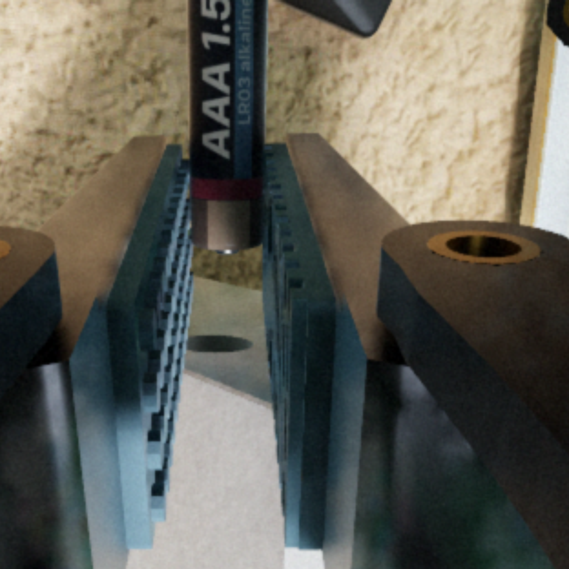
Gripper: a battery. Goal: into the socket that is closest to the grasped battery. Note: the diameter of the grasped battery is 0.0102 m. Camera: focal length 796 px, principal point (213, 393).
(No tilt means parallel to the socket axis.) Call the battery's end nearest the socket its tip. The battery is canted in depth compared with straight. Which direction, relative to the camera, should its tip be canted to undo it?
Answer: Toward the camera
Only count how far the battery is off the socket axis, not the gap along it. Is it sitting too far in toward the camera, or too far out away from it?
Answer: Too far in toward the camera
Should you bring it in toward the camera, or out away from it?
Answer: Out away from it
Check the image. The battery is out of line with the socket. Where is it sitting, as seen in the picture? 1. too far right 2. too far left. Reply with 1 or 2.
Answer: 1
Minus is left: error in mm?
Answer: 1.8 mm
